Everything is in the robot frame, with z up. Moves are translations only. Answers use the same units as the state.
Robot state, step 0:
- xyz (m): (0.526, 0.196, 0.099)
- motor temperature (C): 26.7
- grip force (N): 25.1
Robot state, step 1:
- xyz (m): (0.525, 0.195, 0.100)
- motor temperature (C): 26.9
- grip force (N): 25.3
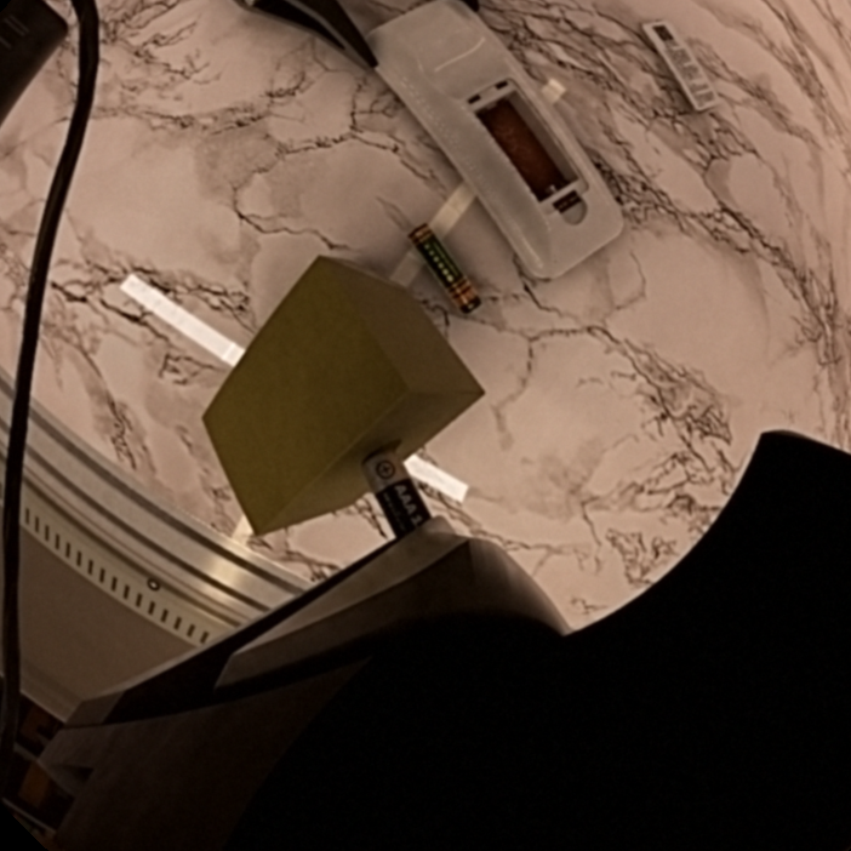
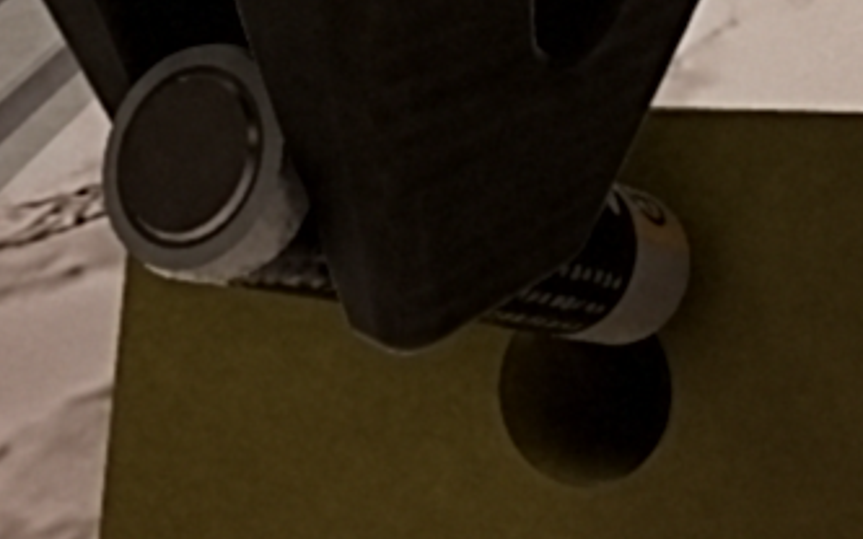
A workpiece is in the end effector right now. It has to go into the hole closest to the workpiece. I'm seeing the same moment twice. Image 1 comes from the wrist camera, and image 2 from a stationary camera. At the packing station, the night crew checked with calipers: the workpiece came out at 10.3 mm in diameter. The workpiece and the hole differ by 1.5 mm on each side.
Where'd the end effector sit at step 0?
(0.526, 0.196, 0.099)
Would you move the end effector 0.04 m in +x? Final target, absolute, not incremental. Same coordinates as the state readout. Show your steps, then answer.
Now at (0.525, 0.195, 0.100)
Move by (0.040, 0.000, 0.000)
x: 0.525 + 0.040 = 0.565
y: 0.195 + 0.000 = 0.195
z: 0.100 + 0.000 = 0.100
Final answer: (0.565, 0.195, 0.100)
